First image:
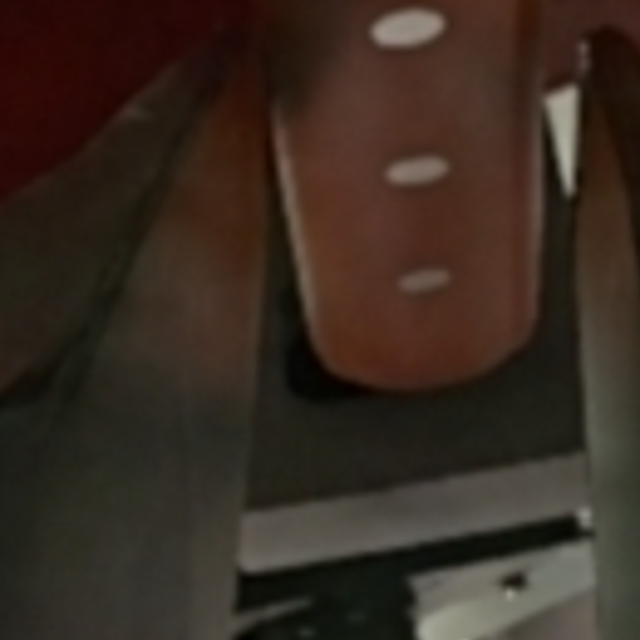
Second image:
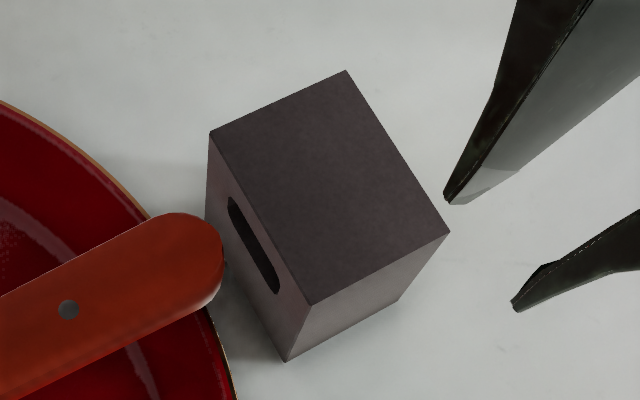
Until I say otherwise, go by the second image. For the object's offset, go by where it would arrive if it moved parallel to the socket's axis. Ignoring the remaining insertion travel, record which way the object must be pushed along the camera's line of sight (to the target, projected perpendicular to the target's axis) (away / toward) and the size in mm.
Away, 2.6 mm
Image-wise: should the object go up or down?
Down
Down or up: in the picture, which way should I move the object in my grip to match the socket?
down
